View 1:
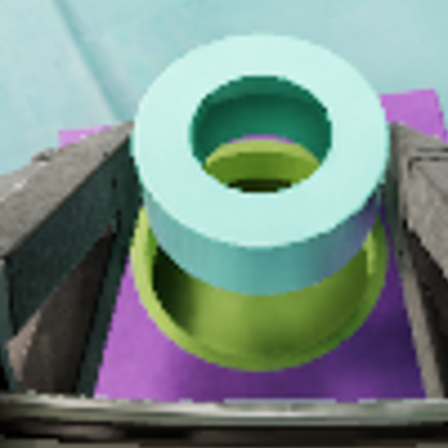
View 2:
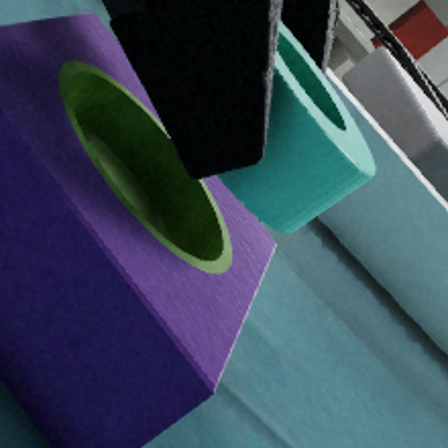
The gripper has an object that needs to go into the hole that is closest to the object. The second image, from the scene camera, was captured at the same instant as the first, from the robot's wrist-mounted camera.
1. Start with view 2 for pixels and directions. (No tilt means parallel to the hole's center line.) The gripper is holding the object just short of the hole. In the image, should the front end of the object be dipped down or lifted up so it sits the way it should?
down

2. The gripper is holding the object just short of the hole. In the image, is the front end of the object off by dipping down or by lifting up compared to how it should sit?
up

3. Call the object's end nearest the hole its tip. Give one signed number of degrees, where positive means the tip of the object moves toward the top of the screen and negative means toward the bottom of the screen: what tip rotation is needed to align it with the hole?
-2.3

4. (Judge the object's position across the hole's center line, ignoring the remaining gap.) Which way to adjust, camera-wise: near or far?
Far.

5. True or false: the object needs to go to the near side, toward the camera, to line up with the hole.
False

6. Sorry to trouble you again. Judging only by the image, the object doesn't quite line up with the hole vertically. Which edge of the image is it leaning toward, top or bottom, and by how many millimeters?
Bottom, 5 mm

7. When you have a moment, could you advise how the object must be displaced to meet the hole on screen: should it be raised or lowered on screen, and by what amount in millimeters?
Raised, 5 mm

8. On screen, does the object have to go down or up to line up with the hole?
Up
